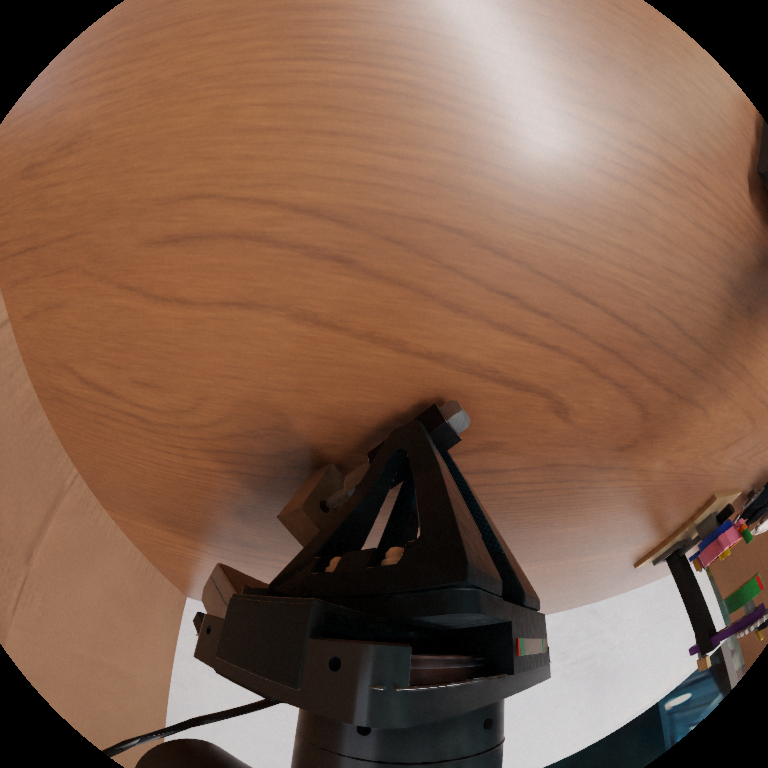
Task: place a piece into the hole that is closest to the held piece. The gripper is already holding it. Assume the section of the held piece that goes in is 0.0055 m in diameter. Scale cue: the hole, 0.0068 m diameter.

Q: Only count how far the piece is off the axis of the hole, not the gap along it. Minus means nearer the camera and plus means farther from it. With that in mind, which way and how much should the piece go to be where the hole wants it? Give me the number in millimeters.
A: +2 mm
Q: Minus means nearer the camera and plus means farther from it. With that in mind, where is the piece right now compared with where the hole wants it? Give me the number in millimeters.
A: -2 mm
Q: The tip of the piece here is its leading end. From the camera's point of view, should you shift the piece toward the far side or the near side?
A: The far side
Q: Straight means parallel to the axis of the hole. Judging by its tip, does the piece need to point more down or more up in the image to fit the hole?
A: up
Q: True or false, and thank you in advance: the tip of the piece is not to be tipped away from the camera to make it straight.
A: False
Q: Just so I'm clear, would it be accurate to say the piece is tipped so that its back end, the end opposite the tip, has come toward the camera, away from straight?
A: No
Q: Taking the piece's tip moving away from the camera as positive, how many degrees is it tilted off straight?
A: -7°
